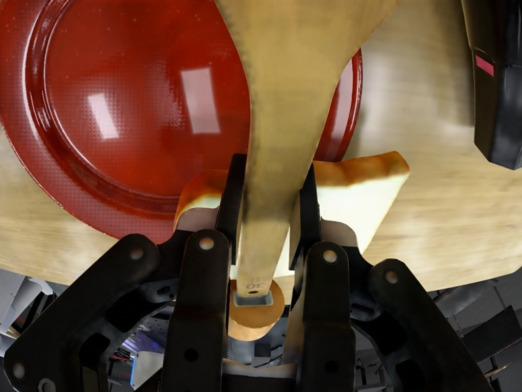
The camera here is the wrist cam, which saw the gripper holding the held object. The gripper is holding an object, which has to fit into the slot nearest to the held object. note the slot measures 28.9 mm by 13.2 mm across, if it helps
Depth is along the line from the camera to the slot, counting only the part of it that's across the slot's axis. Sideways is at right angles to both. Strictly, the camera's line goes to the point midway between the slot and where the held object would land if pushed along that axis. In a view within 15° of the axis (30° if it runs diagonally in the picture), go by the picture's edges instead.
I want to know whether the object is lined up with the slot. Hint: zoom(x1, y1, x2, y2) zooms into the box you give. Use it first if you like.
zoom(200, 220, 310, 330)
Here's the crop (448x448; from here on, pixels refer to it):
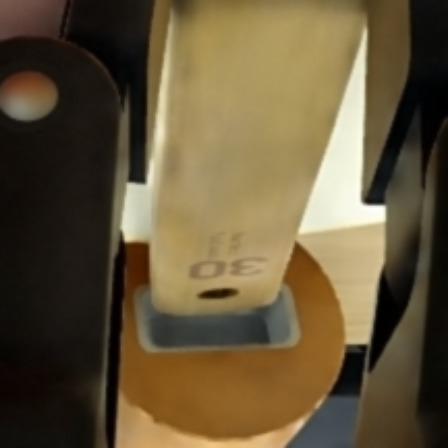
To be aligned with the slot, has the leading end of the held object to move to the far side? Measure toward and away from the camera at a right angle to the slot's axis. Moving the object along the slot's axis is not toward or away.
no
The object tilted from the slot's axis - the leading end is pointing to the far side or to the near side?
far side
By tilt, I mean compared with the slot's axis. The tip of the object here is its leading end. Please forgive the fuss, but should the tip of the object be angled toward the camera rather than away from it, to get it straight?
Yes
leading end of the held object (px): (212, 296)
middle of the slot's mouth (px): (217, 316)
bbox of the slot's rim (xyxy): [142, 285, 293, 348]
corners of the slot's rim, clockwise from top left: (142, 288), (281, 285), (293, 342), (149, 348)
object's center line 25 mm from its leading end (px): (219, 257)
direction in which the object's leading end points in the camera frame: [-0.08, 0.60, 0.80]
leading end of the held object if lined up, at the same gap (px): (219, 312)
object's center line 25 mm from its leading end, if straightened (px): (244, 233)
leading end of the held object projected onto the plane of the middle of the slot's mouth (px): (210, 299)
